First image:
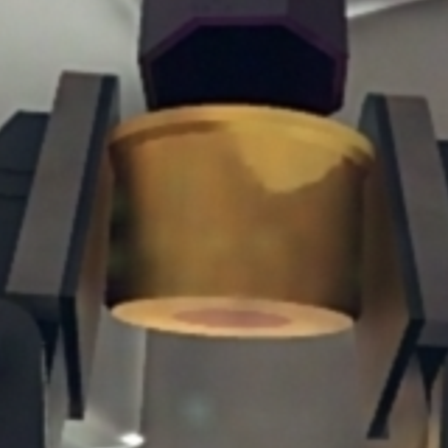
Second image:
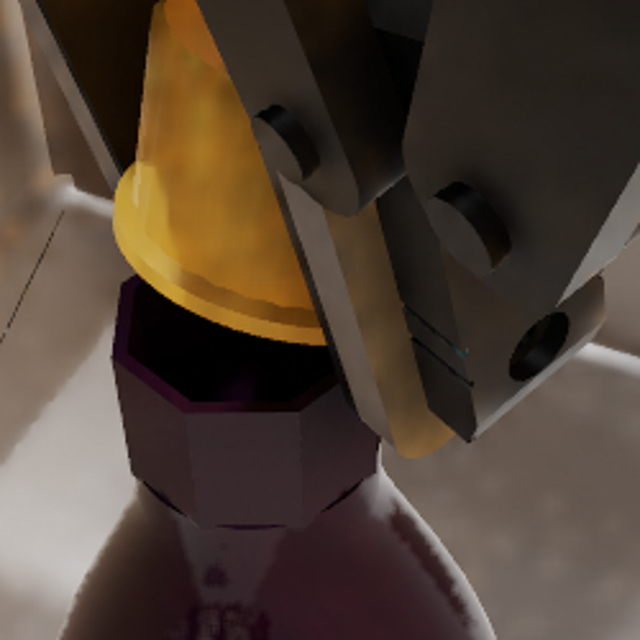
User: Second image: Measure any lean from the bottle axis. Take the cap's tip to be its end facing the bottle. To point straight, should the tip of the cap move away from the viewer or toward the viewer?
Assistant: away

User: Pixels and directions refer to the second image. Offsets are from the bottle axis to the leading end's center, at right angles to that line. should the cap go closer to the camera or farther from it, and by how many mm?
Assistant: closer to the camera, 3 mm

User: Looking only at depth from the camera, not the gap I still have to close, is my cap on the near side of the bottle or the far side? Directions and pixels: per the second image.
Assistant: It's on the far side.

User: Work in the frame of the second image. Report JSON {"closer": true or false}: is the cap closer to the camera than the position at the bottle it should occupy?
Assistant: {"closer": false}

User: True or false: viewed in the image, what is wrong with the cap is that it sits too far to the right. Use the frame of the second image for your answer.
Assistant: True

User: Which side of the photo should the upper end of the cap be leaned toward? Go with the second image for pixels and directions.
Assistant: The left.
